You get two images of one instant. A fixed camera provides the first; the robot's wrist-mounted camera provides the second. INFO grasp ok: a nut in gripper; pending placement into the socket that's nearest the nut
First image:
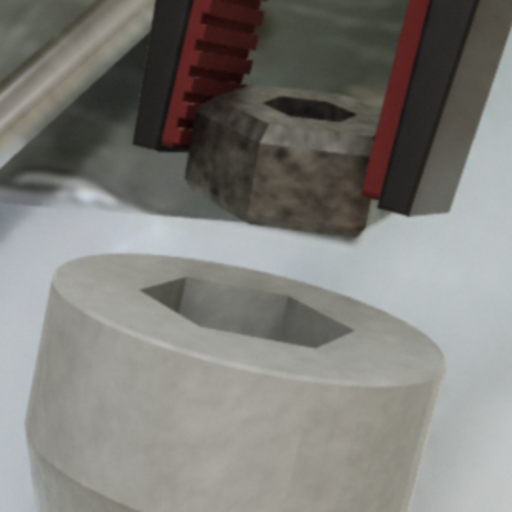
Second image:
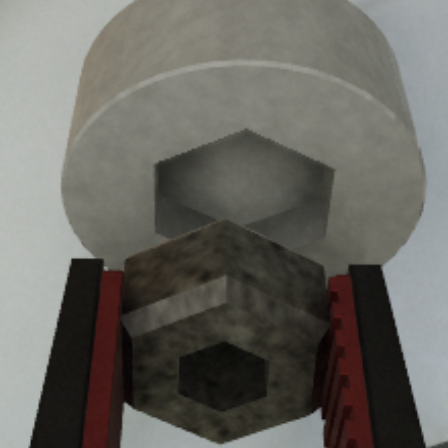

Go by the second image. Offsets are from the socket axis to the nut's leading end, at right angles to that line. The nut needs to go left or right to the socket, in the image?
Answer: Right
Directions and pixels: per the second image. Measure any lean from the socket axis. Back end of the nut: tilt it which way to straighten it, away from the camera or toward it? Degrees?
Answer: Away from the camera, 7.4°
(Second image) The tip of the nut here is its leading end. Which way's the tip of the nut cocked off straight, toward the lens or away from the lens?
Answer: Away
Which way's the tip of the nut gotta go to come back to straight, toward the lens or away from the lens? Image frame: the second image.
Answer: Toward
